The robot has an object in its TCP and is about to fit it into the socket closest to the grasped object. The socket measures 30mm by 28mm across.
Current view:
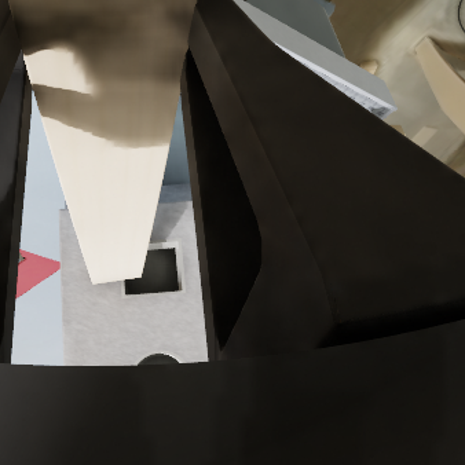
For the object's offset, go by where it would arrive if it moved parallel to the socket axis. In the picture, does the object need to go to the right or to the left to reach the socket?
It needs to go to the right.

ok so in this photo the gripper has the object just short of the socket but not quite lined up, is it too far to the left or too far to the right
too far to the left

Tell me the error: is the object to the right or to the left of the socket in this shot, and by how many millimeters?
To the left, 20 millimeters

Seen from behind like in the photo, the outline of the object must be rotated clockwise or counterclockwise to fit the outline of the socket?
clockwise

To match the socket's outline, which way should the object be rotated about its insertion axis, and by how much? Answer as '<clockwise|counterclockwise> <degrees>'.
clockwise 6

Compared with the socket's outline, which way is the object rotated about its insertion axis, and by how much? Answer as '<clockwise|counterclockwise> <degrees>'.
counterclockwise 6

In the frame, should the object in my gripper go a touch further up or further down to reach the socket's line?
down
